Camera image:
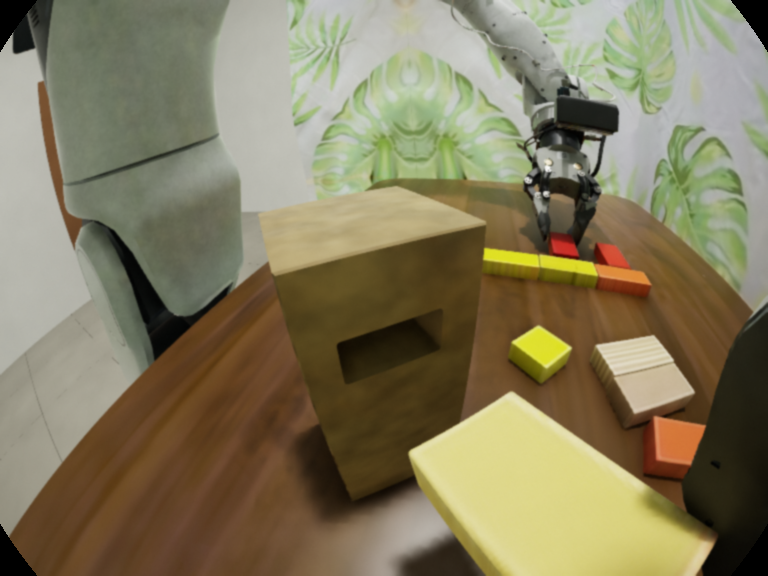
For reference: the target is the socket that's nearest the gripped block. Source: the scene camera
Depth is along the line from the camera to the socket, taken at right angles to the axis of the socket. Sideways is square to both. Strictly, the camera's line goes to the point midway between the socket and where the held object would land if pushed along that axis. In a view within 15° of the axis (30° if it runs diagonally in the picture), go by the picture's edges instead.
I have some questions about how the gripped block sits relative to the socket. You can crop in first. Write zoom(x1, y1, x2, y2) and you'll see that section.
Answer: zoom(300, 216, 660, 576)
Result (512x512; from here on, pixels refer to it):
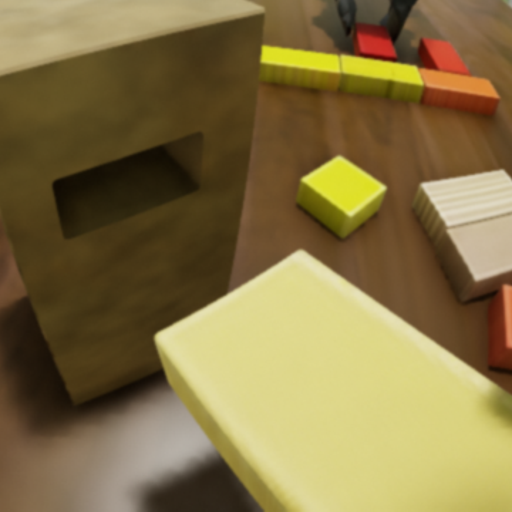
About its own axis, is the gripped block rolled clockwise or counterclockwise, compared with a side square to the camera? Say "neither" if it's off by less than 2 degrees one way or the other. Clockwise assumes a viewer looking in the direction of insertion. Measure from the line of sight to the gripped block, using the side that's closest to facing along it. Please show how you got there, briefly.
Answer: Across its leading end, its midline runs from (159, 358) to (300, 274)
Square to the camera, that would run from (170, 373) to (296, 255)
So it's rolled about 22° clockwise
Answer: clockwise
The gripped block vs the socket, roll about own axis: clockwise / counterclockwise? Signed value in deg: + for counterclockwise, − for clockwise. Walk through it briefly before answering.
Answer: Across its leading end, its midline runs from (159, 358) to (300, 274)
Matched to the socket, that would run from (158, 354) to (300, 279)
So it's rolled about 5° counterclockwise
Answer: 5
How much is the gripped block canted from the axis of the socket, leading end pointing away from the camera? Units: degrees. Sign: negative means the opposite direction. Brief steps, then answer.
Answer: If it were straight, the gripped block would be seen about 68° from end-on
It's seen about 56° from end-on
Its tail end leans 68 - 56 = 12° toward the camera, so its leading end points away from the camera
Answer: 12
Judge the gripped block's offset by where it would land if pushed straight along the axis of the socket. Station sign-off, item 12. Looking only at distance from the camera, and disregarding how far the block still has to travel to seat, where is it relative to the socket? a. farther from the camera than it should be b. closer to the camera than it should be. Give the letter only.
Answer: a
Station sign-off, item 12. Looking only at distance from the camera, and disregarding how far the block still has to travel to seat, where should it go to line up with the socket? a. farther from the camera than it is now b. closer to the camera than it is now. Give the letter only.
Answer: b
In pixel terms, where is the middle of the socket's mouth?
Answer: (134, 186)
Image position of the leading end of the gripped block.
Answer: (235, 316)
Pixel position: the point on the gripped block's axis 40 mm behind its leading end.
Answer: (406, 480)
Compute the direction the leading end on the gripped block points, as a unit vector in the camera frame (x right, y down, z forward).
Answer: [-0.38, -0.24, 0.89]
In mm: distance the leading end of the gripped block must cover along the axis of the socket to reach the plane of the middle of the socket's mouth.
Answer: 27.8 mm
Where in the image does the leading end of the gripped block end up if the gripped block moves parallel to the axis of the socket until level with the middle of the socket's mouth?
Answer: (158, 217)
